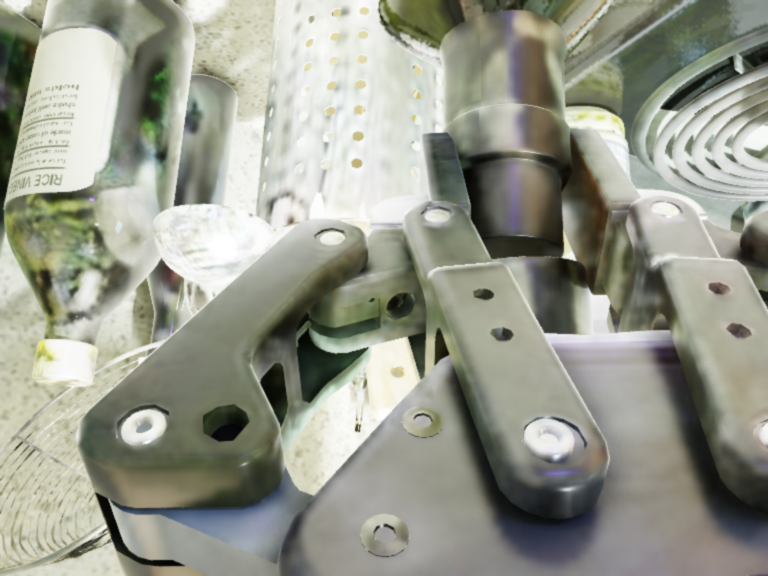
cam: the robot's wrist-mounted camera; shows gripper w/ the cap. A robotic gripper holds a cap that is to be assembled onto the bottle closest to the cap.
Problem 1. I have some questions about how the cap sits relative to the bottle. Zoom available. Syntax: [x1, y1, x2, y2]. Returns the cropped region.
[430, 140, 670, 380]
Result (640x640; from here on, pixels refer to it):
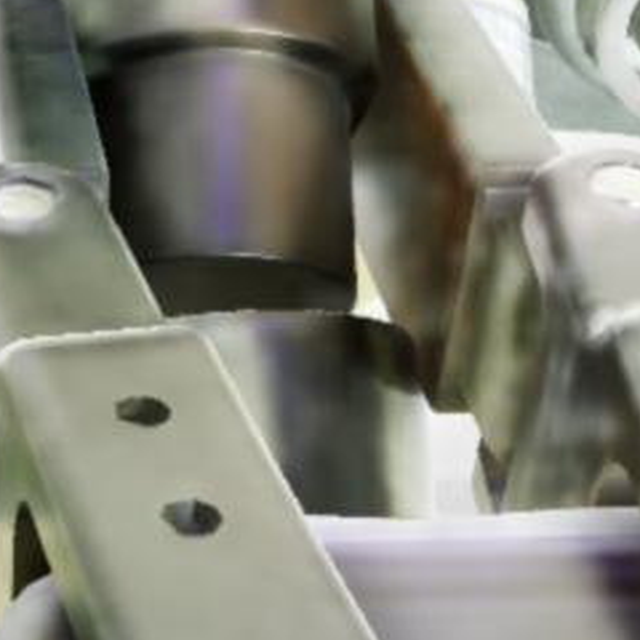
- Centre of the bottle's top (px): (205, 311)
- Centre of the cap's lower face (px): (231, 351)
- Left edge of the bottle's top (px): (54, 316)
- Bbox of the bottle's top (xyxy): [57, 255, 357, 360]
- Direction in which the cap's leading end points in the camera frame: [-0.02, -0.98, 0.20]
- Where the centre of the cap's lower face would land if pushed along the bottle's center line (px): (230, 311)

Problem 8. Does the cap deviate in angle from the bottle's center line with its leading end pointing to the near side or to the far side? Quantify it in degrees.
Near side, 7°

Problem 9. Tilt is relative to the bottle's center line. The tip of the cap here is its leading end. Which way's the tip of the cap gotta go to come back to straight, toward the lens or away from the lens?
Away

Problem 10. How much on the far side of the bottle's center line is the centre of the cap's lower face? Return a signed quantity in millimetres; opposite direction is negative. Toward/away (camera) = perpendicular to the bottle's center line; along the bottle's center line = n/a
0
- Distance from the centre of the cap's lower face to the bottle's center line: 2 mm
